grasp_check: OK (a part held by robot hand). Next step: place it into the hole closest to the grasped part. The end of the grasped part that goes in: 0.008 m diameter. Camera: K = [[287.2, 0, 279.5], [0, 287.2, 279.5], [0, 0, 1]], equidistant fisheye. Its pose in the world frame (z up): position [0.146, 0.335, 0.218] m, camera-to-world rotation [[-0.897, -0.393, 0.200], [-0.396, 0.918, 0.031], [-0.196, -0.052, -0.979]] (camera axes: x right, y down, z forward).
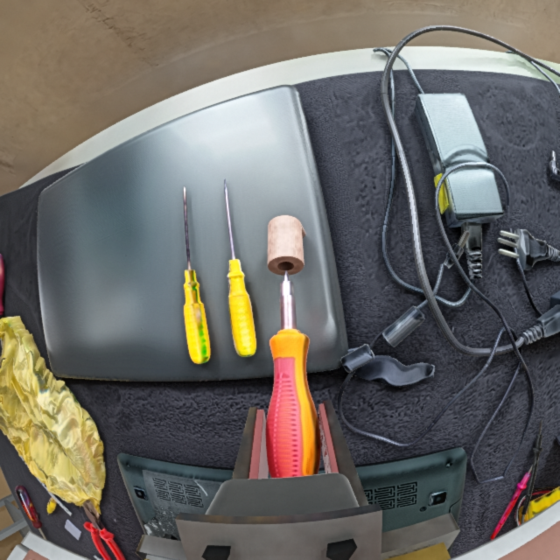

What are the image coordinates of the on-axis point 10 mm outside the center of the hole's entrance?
x=286, y=281

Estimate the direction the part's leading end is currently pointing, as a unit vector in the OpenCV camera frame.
[-0.03, -0.88, 0.48]

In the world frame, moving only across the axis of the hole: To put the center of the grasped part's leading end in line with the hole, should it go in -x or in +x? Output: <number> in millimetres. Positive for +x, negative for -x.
0

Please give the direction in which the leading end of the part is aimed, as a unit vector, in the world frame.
[0.47, -0.78, -0.41]

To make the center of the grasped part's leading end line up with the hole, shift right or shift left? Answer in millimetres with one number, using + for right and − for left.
0

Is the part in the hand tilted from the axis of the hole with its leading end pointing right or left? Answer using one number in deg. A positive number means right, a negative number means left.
-1.1

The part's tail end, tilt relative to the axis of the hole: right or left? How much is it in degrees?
right, 1.1°

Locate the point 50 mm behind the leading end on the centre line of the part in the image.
x=290, y=362

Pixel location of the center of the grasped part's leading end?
x=286, y=271

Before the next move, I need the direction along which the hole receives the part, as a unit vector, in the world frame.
[0.45, -0.78, -0.44]

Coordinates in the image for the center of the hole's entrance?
x=285, y=266

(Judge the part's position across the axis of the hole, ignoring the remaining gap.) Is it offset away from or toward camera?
Toward

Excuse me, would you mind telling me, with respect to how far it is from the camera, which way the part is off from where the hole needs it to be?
Too near the camera

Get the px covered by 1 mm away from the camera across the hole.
0.9

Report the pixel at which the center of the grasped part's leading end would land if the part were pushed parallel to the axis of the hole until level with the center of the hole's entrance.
x=285, y=262

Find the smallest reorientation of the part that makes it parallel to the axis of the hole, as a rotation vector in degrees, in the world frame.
[1, 1, -1]

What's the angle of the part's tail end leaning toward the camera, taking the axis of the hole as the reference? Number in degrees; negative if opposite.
-1.1

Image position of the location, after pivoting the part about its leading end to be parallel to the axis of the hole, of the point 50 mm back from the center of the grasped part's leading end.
x=288, y=361

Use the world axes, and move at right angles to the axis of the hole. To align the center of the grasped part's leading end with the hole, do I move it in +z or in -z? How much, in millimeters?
-z, 3 mm

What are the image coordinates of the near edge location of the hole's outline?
x=285, y=261

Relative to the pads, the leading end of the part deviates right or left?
right

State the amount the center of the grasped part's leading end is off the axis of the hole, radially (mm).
4 mm
